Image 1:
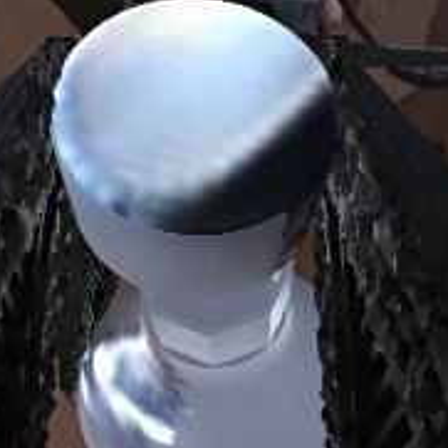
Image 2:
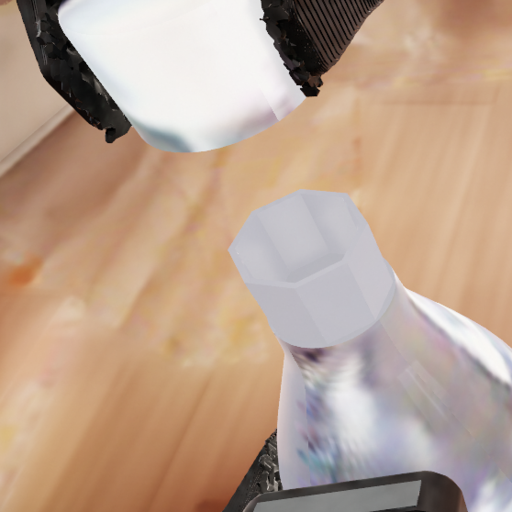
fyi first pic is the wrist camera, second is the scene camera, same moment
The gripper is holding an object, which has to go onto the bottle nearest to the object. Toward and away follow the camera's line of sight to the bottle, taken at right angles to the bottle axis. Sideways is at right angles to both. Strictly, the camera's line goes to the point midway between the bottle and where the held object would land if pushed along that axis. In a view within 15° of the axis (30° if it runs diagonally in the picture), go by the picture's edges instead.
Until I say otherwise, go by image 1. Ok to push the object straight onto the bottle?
Not yet. Tilt the object's top 4 deg left and 2 deg away from the camera, pivoting on its leading end. Move the object 3 mm away from the camera. Then push it straight on.
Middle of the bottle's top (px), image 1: [208, 260]
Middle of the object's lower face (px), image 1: [193, 188]
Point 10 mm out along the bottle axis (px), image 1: [205, 238]
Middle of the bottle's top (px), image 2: [299, 236]
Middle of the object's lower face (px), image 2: [231, 94]
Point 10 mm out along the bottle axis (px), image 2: [281, 202]
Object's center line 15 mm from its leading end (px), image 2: [186, 19]
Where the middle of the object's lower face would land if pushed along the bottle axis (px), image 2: [299, 225]
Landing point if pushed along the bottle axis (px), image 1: [208, 276]
